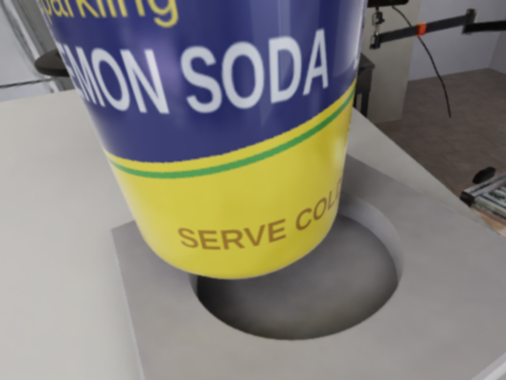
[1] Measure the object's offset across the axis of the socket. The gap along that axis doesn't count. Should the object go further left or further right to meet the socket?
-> right

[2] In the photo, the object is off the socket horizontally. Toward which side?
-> The left side

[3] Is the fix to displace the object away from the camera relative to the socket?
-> No

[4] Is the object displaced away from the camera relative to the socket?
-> Yes

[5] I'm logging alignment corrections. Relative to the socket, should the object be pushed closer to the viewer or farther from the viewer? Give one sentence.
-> It should be pushed closer to the viewer.

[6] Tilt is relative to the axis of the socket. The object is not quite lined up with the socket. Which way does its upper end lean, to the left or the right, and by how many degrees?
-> To the right, 4°

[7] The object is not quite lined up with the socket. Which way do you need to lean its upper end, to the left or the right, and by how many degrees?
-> To the left, 4°

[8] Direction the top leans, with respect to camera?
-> Toward the camera.

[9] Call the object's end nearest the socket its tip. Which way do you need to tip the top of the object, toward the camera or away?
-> away

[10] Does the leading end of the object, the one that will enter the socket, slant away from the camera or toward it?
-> away
